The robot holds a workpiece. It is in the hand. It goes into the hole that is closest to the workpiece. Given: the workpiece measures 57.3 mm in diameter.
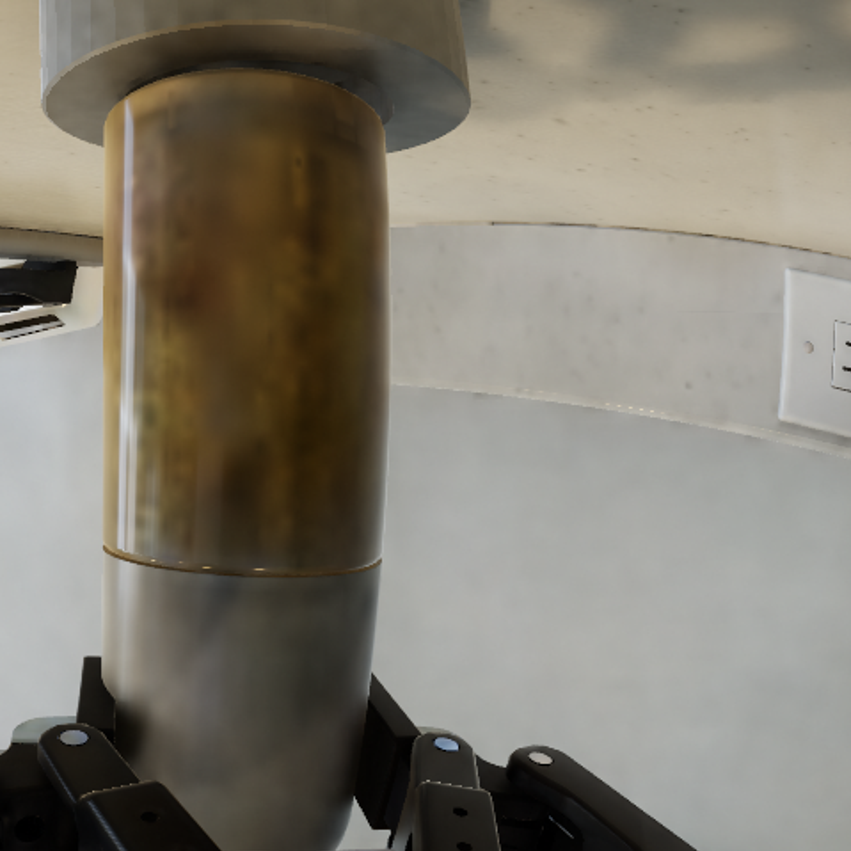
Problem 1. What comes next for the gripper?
Tilt the workpiece's tail end 5.4 degrees away from the camera, pivoting on its leading end. Shift the workpiece 3 mm right and 5 mm away from the camera. Then slide it straight in.
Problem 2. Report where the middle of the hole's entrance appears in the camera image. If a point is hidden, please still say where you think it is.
(256, 111)
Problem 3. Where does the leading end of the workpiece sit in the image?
(244, 127)
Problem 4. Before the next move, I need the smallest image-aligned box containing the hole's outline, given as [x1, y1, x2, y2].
[118, 60, 394, 147]
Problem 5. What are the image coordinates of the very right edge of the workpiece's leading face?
(381, 133)
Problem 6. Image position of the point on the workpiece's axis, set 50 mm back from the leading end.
(247, 355)
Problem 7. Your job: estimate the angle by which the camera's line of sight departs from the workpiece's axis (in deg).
66.1 degrees
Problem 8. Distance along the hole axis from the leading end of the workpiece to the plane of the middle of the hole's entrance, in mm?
6 mm
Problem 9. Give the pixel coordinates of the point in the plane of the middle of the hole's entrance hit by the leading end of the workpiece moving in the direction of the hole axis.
(242, 103)
